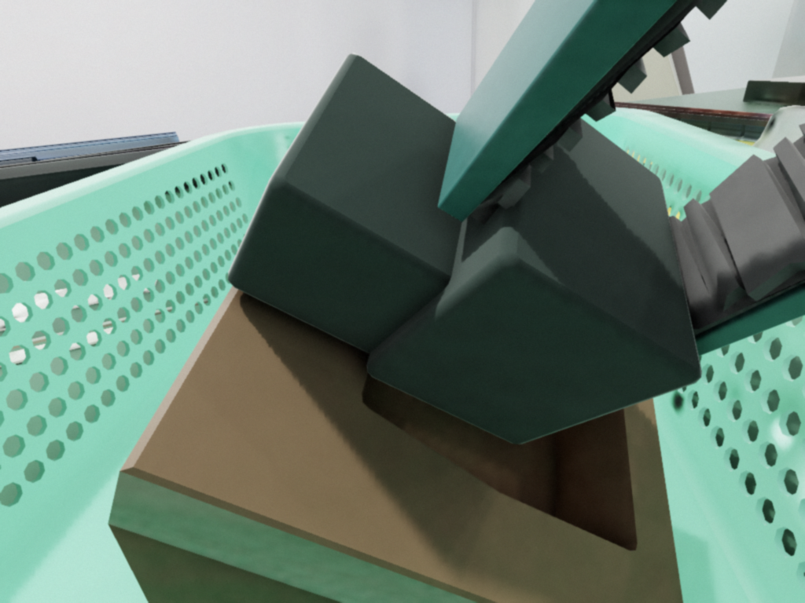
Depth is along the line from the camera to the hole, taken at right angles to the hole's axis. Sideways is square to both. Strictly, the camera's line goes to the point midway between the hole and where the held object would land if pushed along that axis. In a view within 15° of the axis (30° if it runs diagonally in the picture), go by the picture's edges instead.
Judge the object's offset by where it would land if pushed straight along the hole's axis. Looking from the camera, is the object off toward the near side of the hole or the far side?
Near side

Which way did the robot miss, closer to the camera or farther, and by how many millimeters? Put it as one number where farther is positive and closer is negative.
-9.7 mm

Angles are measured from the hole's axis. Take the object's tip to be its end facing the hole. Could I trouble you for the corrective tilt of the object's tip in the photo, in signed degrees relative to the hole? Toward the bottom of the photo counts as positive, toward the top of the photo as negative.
+2°

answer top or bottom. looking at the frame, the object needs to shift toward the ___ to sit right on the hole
bottom

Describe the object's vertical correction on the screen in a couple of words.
Move it down
